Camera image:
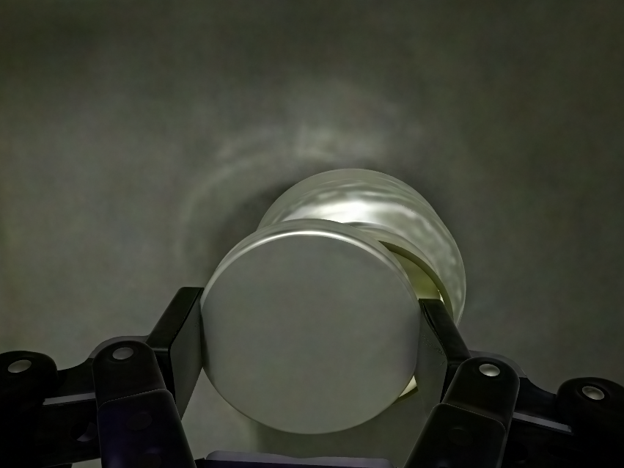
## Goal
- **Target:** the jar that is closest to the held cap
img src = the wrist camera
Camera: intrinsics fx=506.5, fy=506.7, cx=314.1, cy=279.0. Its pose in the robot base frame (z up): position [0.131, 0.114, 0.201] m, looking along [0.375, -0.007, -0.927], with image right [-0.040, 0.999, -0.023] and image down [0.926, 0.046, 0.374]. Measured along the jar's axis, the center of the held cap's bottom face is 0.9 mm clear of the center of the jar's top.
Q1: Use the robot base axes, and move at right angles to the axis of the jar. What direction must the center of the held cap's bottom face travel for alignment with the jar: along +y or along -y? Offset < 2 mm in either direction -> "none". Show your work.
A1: Move right ≈ 14.0 mm, along [-0.08, 1.00, 0.00]
Move farther from the camera ≈ 4.6 mm, along [1.00, 0.08, 0.00]
y: 14.0 × 1.0 + 4.6 × 0.08 = 14.4 mm
Answer: +y
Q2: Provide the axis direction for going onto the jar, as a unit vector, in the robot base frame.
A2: [0.00, 0.00, -1.00]
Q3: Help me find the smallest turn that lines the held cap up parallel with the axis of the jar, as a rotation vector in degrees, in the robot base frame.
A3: [0, 1, 0]
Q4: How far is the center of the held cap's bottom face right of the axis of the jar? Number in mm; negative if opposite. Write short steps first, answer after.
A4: Leading end at [310, 321], jar at [356, 332]
Gap along the axis ≈ 0.9 mm
Pushed straight on, it lands at [310, 320]
Its miss has a component of 46.0 px left
Scale that way ≈ 3.29 px/mm
Offset = 46.0 / 3.29 = 14.0 mm
Answer: -14.0
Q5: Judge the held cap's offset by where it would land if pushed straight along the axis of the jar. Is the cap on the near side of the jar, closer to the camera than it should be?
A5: Yes
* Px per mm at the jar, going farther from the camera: 2.9
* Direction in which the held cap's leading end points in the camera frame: [0.02, -0.36, 0.93]
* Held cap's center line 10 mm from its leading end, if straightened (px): [309, 337]
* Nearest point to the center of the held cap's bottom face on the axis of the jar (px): [356, 333]
